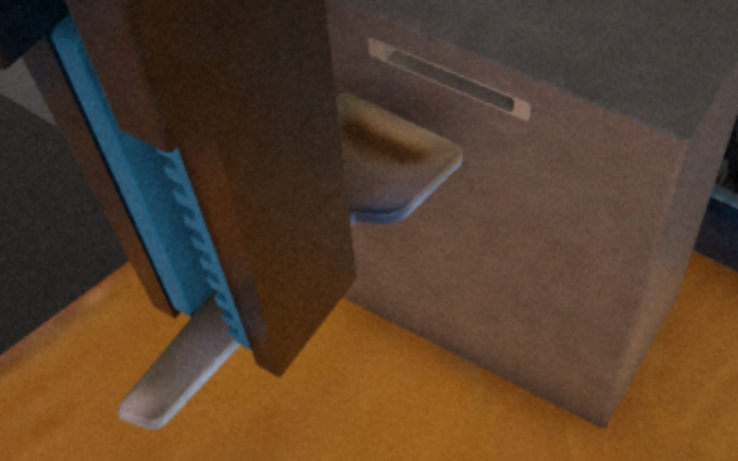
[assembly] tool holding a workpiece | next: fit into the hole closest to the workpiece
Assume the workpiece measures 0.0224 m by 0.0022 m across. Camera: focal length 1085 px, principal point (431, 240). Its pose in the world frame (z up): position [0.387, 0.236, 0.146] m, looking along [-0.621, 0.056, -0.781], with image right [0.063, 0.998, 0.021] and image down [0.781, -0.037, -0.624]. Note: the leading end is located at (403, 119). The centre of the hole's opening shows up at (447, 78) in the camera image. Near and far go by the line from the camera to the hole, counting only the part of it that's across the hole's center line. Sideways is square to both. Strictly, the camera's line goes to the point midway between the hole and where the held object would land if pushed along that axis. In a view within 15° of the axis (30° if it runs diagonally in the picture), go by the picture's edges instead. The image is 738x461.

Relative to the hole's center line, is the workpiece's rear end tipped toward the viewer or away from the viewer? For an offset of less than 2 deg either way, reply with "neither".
neither
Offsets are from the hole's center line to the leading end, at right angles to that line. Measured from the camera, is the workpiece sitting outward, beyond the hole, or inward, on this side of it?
Inward
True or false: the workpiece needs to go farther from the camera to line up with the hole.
True
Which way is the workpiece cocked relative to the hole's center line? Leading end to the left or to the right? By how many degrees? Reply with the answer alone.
1 deg right
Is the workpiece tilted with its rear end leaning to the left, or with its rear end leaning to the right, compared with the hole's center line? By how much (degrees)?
1 deg left
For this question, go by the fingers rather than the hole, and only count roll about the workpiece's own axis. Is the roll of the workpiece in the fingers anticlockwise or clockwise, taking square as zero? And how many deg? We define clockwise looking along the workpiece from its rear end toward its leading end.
0 deg
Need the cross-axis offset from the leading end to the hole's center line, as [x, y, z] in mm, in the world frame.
[0.2, 0.3, -1.5]
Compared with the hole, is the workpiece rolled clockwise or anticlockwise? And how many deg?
1 deg anticlockwise
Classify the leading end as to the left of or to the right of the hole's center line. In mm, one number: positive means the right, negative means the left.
-1.0
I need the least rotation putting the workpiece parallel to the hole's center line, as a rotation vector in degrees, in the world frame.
[1, 1, 1]
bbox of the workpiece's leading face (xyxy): [342, 89, 466, 150]
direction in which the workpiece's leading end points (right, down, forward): [0.52, -0.65, 0.56]
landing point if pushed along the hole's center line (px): (445, 70)
